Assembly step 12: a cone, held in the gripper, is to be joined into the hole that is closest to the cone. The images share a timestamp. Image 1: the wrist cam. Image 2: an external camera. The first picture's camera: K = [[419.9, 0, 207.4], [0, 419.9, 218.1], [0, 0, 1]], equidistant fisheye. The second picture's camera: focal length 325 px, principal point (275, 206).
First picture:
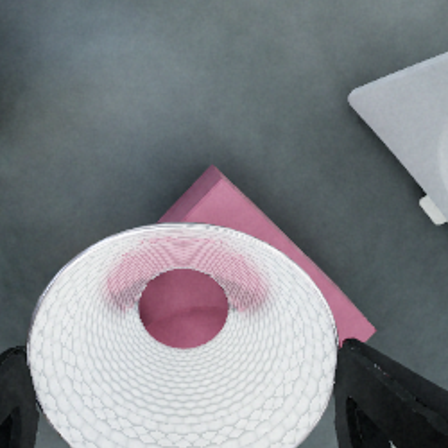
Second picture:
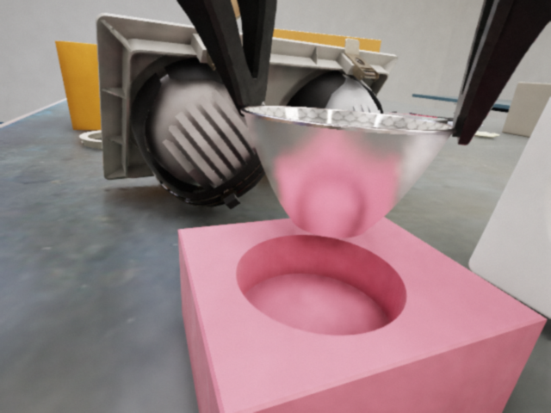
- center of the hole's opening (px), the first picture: (202, 373)
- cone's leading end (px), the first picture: (183, 309)
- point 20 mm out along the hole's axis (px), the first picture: (205, 409)
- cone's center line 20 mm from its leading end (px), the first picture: (183, 339)
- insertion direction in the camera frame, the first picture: [-0.06, -0.23, 0.97]
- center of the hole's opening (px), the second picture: (319, 273)
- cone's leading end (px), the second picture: (328, 221)
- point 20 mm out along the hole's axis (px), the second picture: (327, 217)
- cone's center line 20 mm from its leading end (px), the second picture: (335, 172)
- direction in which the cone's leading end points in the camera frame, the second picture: [-0.07, 0.94, 0.35]
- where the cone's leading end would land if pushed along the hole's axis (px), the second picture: (326, 234)
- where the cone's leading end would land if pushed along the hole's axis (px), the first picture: (183, 301)
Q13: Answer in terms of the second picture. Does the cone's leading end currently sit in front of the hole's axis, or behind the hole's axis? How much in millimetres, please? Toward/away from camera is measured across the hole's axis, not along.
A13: 29.2 mm behind
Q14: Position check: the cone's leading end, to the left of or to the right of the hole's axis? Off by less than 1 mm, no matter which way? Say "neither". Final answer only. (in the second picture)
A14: neither
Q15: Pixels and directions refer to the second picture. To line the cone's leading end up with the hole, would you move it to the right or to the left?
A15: left
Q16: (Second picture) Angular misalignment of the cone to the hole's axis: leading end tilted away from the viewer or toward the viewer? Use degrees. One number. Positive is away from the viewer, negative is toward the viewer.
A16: -2
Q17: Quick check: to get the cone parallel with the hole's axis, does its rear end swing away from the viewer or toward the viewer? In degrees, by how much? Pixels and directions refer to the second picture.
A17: 2° toward
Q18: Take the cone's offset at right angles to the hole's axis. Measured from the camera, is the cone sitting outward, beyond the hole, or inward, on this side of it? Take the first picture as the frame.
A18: Inward
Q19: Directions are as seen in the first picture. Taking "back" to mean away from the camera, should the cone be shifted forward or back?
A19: back
